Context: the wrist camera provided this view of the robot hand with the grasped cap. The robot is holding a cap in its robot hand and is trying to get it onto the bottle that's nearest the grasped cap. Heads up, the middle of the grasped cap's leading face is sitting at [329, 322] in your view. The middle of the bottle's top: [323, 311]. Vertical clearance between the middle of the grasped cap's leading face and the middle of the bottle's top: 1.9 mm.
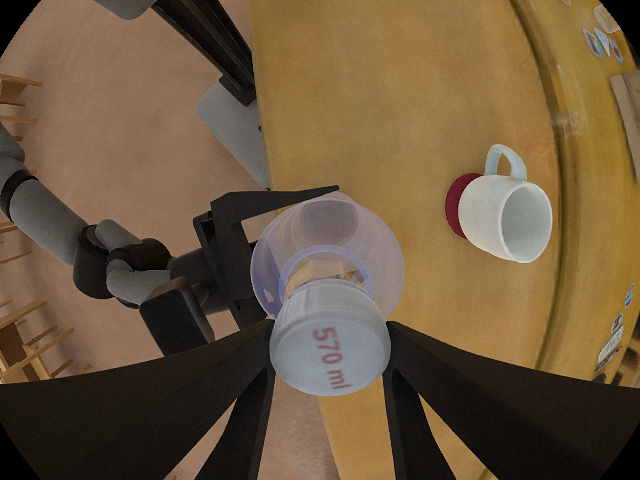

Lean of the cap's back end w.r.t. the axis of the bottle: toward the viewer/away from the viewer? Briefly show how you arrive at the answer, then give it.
Leading end at [329, 322]
10 mm back along its center line: [330, 341]
If it were straight, that would be at [329, 339]
The difference has a component of 2.5 px away from the viewer
At about 2.8 px/mm, that's 2.5 / 2.8 = 0.9 mm
Its back end leans asin(0.9 / 10) = 5° that way, so its leading end points toward the viewer
Final answer: away
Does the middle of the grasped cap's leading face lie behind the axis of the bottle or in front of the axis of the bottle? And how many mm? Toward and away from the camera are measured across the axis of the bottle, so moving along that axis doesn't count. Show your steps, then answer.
Leading end at [329, 322], bottle at [323, 311]
Gap along the axis ≈ 1.9 mm
Pushed straight on, it lands at [329, 319]
Its miss has a component of 7.4 px away from the viewer
Scale that way ≈ 2.65 px/mm
Offset = 7.4 / 2.65 = 2.8 mm
Final answer: 2.8 mm behind
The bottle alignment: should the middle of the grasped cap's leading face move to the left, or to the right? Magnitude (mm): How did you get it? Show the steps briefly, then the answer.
Leading end at [329, 322], bottle at [323, 311]
Gap along the axis ≈ 1.9 mm
Pushed straight on, it lands at [329, 319]
Its miss has a component of 6.5 px to the right
Scale that way ≈ 3.07 px/mm
Offset = 6.5 / 3.07 = 2.1 mm
Final answer: 2.1 mm left
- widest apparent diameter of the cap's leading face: 99 px
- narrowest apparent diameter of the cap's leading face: 80 px
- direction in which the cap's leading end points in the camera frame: [0.02, -0.29, 0.96]
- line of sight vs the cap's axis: 35 degrees
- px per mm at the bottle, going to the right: 3.1
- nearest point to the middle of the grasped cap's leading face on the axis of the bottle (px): [323, 314]
